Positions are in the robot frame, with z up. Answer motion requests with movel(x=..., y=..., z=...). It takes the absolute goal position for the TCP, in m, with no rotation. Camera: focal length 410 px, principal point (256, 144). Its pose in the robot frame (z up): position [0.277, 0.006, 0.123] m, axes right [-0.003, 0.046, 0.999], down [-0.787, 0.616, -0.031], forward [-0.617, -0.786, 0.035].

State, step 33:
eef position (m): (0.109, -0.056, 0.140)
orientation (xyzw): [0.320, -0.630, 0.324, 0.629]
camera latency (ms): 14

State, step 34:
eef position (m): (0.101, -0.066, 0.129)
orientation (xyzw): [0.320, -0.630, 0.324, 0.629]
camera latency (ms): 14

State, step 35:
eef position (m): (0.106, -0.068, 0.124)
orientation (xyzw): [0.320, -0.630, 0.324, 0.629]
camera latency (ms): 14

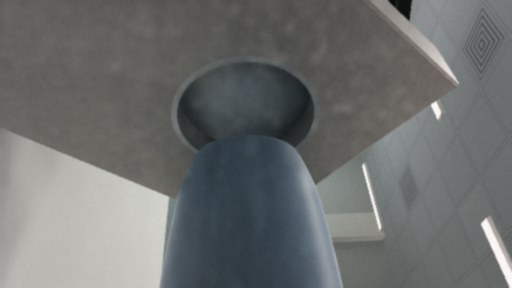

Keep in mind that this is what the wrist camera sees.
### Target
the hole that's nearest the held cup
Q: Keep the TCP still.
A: movel(x=0.106, y=-0.068, z=0.124)

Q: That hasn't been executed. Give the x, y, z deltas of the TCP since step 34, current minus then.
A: (0.005, -0.002, -0.005)

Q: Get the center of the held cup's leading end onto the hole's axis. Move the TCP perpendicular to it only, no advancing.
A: movel(x=0.120, y=-0.066, z=0.124)
